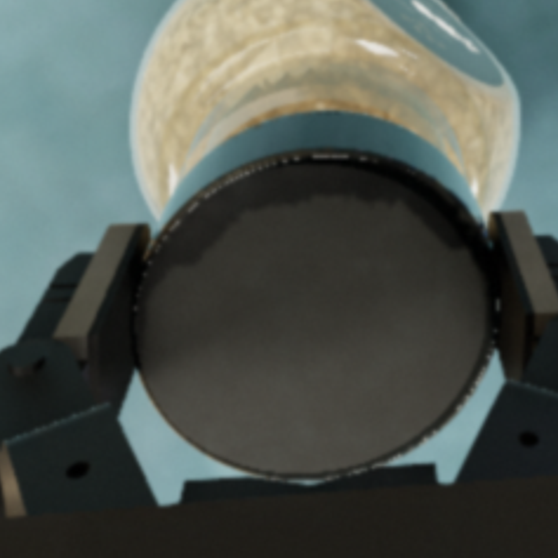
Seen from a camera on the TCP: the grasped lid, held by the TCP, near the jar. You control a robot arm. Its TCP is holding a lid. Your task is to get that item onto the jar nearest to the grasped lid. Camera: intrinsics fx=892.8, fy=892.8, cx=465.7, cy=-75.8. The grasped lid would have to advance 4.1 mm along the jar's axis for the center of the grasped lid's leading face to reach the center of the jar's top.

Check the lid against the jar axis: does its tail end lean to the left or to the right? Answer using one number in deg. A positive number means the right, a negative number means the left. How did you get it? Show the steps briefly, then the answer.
Leading end at (323, 265)
10 mm back along its center line: (322, 295)
If it were straight, that would be at (321, 296)
The difference has a component of 0.7 px to the right
At about 5.36 px/mm, that's 0.7 / 5.36 = 0.1 mm
Its tail end leans asin(0.1 / 10) = 1° that way, so its leading end points to the left
=> 1
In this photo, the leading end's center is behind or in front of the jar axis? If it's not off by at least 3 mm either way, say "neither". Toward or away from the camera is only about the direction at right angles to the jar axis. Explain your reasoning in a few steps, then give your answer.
Leading end at (323, 265), jar at (323, 227)
Gap along the axis ≈ 4.1 mm
Pushed straight on, it lands at (324, 254)
Its miss has a component of 26.9 px away from the viewer
Scale that way ≈ 4.51 px/mm
Offset = 26.9 / 4.51 = 6.0 mm
=> Behind
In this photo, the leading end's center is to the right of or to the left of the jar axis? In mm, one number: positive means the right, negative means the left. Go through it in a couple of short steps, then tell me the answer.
Leading end at (323, 265), jar at (323, 227)
Gap along the axis ≈ 4.1 mm
Pushed straight on, it lands at (324, 254)
Its miss has a component of 2.5 px to the right
Scale that way ≈ 4.97 px/mm
Offset = 2.5 / 4.97 = 0.5 mm
=> 0.5
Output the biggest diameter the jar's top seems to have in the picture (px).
306
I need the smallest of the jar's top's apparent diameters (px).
274
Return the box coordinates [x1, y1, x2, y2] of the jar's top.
[169, 85, 473, 360]
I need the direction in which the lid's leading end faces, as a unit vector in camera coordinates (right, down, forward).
[-0.13, -0.18, 0.97]
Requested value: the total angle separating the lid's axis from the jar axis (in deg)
1
